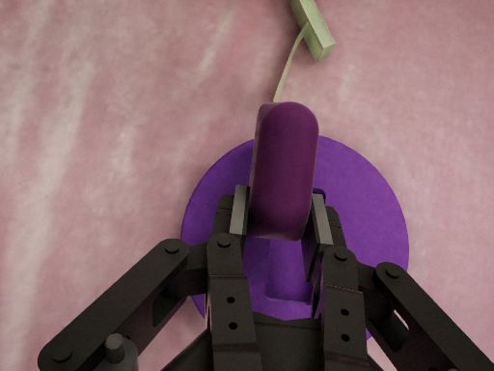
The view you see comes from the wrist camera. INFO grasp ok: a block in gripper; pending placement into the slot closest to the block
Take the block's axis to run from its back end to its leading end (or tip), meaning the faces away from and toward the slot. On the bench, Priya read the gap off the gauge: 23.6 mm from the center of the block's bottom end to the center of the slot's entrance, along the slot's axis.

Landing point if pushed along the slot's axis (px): (272, 182)
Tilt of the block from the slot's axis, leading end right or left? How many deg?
Right, 1 degree
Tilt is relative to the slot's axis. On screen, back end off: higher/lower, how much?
Lower, 5°
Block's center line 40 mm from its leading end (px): (287, 164)
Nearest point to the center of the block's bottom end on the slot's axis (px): (303, 242)
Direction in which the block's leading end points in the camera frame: [-0.03, 0.08, 1.00]
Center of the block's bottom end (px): (277, 174)
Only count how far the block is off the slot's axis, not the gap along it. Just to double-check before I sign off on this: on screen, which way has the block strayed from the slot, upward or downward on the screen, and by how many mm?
Upward, 34.3 mm
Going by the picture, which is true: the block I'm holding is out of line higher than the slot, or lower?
higher
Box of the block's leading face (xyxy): [243, 110, 310, 240]
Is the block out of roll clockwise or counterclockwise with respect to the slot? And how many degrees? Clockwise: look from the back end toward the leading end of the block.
Counterclockwise, 1 degree
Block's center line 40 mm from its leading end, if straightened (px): (288, 156)
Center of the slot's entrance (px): (295, 243)
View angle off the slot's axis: 10 degrees
